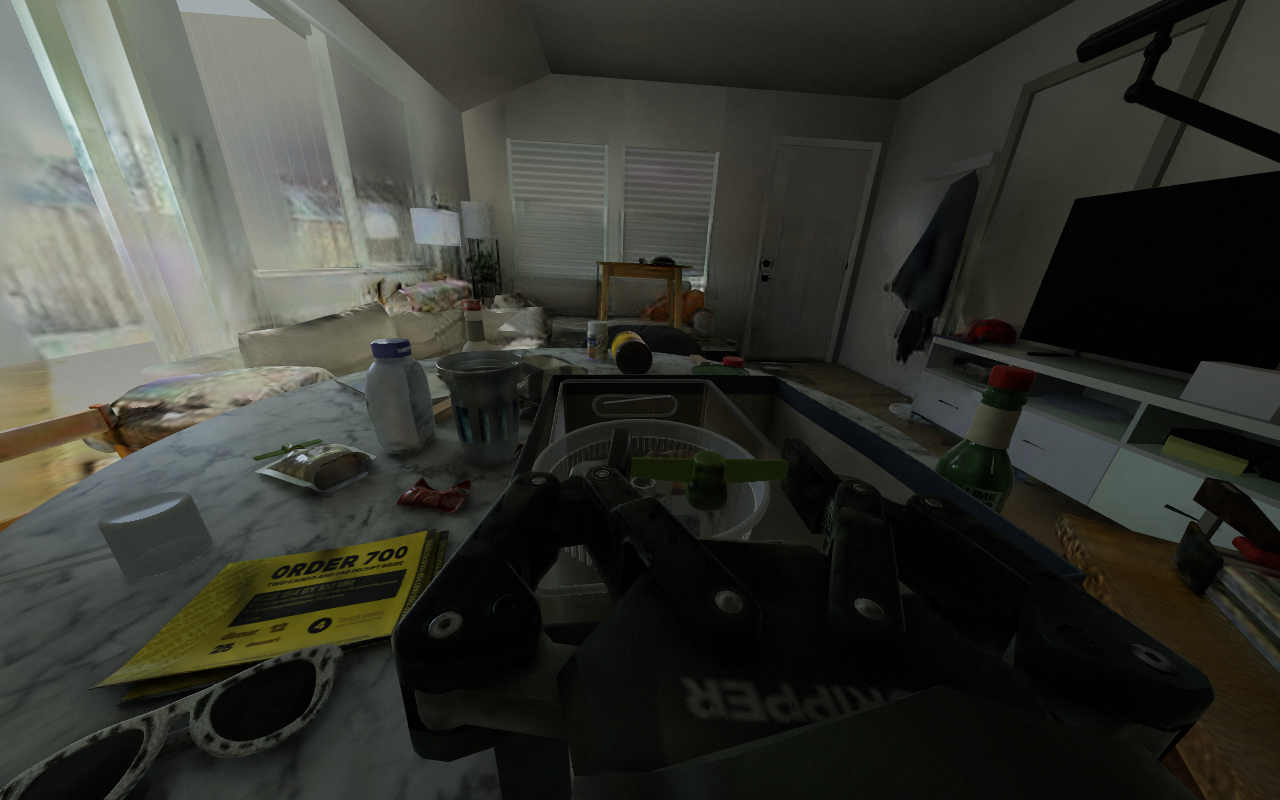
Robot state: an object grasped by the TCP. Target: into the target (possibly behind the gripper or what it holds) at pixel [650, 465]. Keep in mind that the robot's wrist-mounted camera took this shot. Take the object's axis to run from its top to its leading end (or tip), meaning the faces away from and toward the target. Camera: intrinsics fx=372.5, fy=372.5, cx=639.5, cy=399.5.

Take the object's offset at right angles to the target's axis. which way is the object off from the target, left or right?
right
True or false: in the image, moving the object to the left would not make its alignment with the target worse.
True
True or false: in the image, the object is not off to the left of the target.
True
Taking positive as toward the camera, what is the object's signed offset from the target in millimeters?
+25.5 mm
